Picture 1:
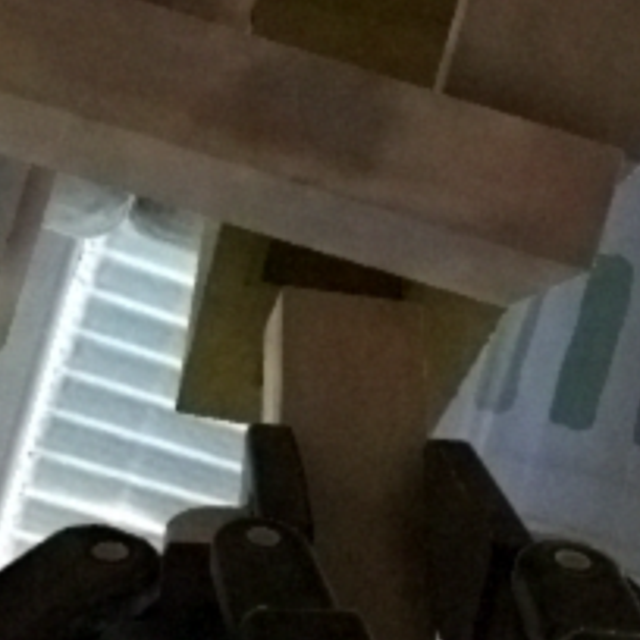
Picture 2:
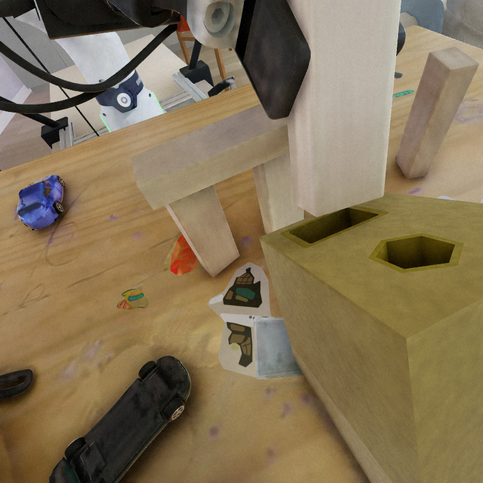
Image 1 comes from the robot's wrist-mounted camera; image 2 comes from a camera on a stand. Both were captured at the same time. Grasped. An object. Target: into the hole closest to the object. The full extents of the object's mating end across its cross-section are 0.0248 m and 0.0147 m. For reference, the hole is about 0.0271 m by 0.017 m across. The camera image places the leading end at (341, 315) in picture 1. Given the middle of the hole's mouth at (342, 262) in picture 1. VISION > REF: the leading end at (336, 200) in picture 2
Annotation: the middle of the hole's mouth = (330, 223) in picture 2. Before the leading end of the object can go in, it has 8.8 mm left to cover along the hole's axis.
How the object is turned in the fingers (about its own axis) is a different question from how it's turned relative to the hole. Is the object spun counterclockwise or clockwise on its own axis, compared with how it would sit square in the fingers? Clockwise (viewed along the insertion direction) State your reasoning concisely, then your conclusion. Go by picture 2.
Across its leading end, its midline runs from (303, 210) to (368, 191)
Square in the fingers, that would run from (305, 211) to (365, 190)
So it's rolled about 5° clockwise
Final answer: clockwise

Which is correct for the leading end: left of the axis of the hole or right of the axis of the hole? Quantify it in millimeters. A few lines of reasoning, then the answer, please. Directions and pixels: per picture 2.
Leading end at (336, 200), hole at (330, 223)
Gap along the axis ≈ 8.8 mm
Pushed straight in, it lands at (341, 224)
Its miss has a component of 9.9 px right
Scale that way ≈ 3.03 px/mm
Offset = 9.9 / 3.03 = 3.3 mm
Final answer: right, 3.3 mm

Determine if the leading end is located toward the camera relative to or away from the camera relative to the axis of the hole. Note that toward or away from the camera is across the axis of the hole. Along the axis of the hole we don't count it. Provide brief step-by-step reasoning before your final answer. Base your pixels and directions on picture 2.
Picture 2: leading end at (336, 200), hole at (330, 223)
Picture 1: leading end at (341, 315), hole at (342, 262)
Let g be the gap along the axis, d the offset away from picture 2's camera, and s the offset to the right in picture 2
s ≈ 3.3 mm
In picture 2 it looks 7.1 mm out along the axis: 0.93 g + 0.36 d - 0.01 s = 7.1
In picture 1 it looks 9.3 mm out along the axis: 0.7 g - 0.5 d + 0.52 s = 9.3
Solving: g = 8.8 mm, d = -2.9 mm
Final answer: toward

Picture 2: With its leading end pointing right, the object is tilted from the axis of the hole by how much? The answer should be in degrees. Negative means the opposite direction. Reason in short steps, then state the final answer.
Leading end at (336, 200)
50 mm back along its center line: (337, 8)
If it were straight, that would be at (305, 24)
The difference has a component of 34.6 px right
At about 4.4 px/mm, that's 34.6 / 4.4 = 7.9 mm
Its tail end leans asin(7.9 / 50) = 9° that way, so its leading end points left
Final answer: -9

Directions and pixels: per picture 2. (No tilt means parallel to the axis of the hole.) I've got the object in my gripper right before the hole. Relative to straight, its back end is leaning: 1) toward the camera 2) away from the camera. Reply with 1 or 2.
1

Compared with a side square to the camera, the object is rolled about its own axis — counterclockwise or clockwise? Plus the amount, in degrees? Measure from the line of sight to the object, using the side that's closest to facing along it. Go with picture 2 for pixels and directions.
counterclockwise, 36°
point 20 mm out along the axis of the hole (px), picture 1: (339, 346)
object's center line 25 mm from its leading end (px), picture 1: (342, 441)
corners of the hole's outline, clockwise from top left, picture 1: (279, 213), (432, 241), (401, 307), (259, 281)
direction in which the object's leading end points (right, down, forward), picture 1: [0.08, -0.90, 0.42]
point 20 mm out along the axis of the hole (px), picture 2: (320, 168)
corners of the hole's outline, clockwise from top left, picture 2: (287, 231), (347, 207), (380, 214), (310, 243)
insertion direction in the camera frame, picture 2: [0.29, 0.89, 0.34]
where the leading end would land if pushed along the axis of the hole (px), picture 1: (342, 279)
